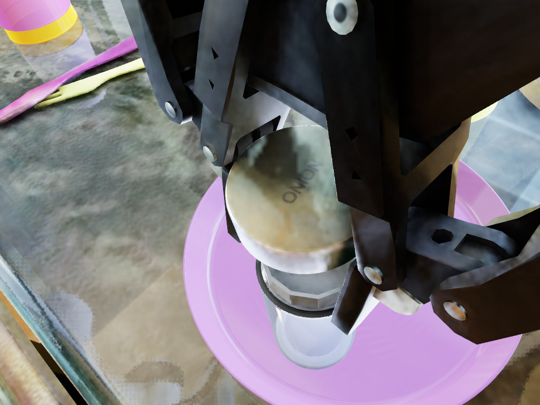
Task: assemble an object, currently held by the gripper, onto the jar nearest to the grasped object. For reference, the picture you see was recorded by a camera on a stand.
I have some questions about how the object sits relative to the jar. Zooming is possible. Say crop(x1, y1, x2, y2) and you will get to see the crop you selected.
crop(170, 110, 430, 370)
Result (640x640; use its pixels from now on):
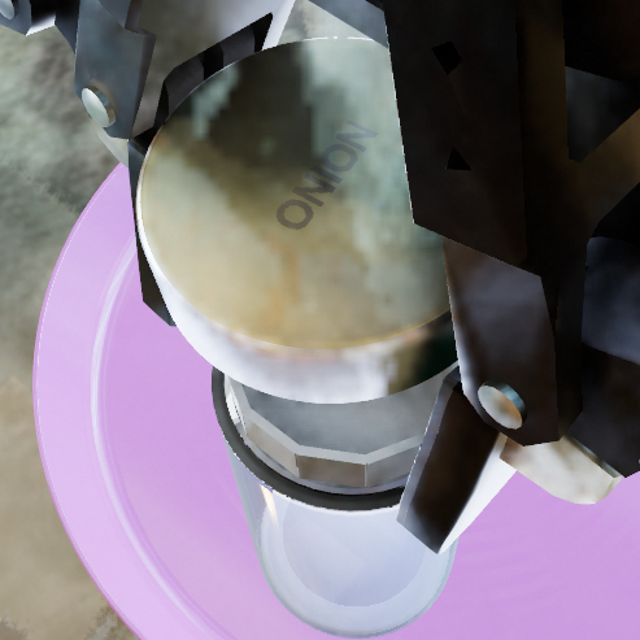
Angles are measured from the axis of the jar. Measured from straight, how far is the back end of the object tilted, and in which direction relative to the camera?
2.5°, toward the camera
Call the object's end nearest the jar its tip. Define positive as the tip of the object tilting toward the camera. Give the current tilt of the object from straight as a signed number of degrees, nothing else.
-2.5
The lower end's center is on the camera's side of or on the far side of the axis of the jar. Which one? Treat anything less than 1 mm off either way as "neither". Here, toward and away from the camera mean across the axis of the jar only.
camera's side
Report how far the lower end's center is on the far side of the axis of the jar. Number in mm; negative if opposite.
-1.5
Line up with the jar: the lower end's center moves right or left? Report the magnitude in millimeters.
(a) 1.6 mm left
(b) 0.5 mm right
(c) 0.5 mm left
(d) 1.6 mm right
d
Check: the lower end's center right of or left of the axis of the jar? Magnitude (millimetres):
left, 1.6 mm
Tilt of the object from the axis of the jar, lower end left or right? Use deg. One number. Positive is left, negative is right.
-1.9
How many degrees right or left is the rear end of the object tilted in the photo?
1.9° left.
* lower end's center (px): [332, 237]
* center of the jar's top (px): [348, 342]
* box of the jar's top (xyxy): [222, 237, 477, 463]
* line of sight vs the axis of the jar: 28.7°
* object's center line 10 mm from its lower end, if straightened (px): [330, 187]
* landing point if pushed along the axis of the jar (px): [337, 351]
